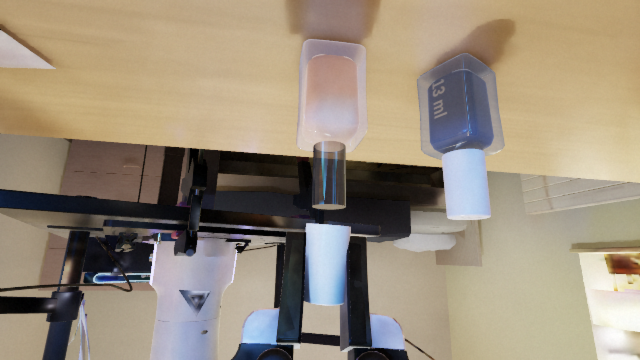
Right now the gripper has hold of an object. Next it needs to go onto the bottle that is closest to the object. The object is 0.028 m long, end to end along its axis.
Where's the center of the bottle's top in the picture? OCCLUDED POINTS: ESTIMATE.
[328, 207]

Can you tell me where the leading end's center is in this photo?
[328, 225]

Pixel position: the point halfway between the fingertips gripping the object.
[324, 243]

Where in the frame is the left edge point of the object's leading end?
[306, 223]

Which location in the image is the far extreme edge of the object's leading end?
[328, 225]

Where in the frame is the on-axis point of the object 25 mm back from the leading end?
[323, 293]

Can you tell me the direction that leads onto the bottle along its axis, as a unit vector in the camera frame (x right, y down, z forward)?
[0.02, -0.97, 0.24]

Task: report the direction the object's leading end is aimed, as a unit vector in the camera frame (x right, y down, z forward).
[0.08, -0.98, 0.17]

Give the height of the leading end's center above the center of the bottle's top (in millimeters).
7.1 mm

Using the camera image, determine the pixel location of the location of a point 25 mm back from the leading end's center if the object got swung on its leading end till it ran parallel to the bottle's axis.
[327, 294]

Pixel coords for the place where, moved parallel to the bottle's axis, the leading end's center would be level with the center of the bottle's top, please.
[328, 206]

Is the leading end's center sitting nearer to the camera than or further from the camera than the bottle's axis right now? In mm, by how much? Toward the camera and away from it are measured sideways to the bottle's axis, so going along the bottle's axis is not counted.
Can't tell exactly from this view: somewhere between 7.0 mm nearer and 4.0 mm further. I'd look again from closer, or from another side.

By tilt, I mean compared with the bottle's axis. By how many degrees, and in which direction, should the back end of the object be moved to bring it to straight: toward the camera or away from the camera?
4°, toward the camera

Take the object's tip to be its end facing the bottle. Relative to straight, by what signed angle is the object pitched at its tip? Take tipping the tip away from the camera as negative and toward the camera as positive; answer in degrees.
+4°

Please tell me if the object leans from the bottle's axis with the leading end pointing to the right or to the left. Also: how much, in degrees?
right, 3°

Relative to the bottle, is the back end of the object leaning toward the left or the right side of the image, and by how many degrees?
Toward the left side, 3 degrees
